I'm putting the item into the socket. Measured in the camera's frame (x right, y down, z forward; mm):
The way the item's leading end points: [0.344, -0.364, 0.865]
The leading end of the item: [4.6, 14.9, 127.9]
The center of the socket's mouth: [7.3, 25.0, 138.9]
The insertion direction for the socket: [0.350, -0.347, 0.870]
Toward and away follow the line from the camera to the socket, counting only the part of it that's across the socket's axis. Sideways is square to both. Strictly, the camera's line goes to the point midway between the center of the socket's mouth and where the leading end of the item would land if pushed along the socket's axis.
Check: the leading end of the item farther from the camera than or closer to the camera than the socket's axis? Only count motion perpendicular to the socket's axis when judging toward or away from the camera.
closer
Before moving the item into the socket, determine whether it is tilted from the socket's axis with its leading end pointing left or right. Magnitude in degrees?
1° left
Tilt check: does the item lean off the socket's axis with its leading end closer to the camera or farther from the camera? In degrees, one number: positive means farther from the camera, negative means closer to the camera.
-1
